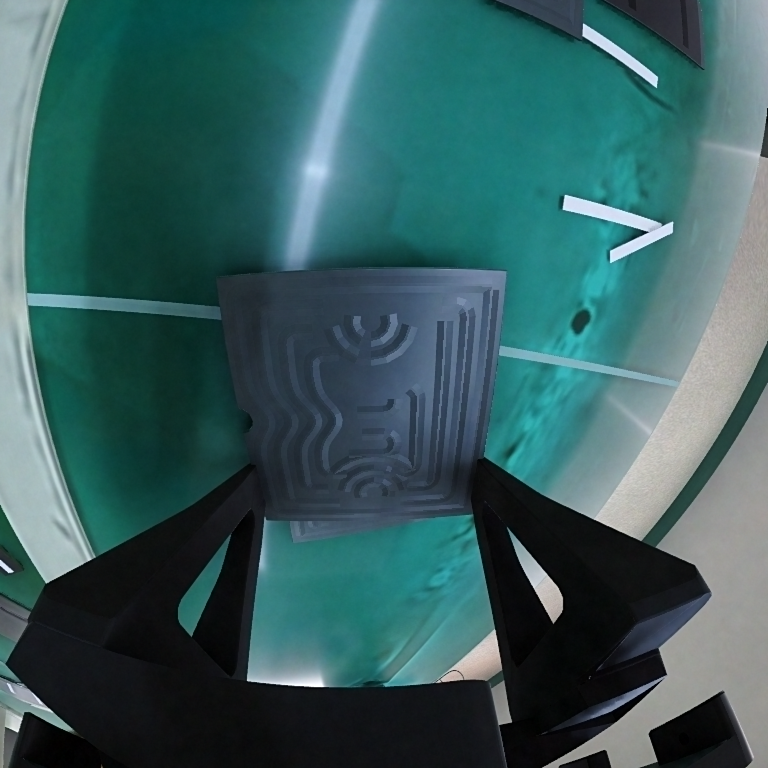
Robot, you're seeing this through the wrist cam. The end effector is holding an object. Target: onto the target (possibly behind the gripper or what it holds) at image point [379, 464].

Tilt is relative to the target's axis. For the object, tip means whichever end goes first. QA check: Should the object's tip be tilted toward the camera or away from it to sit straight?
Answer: The tip should be tilted 9° toward the camera.

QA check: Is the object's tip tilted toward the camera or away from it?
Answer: The tip is tilted 9° away from the camera.

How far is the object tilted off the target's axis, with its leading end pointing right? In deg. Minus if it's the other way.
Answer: 12

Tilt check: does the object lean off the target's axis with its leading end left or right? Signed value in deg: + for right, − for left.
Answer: 12

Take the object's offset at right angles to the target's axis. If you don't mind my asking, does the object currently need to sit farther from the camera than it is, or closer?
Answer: farther

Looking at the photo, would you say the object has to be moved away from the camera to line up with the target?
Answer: Yes

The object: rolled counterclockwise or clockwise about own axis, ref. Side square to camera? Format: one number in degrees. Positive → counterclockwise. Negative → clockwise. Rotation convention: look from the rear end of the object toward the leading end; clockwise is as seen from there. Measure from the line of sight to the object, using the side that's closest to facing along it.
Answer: 1

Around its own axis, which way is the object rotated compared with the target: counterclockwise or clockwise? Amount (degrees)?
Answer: counterclockwise, 3°

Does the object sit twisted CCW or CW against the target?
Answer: It sits twisted 3° CCW.

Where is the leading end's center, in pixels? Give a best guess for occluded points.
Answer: (365, 415)

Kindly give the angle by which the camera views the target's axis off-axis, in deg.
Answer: 46°

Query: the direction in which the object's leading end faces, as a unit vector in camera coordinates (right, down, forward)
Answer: [-0.05, -0.45, 0.89]

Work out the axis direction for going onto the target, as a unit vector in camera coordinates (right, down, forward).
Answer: [-0.28, -0.51, 0.81]

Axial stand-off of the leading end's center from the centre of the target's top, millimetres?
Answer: 14 mm

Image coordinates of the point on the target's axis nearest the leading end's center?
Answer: (390, 492)

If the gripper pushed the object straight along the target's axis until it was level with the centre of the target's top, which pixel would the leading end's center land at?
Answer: (353, 388)
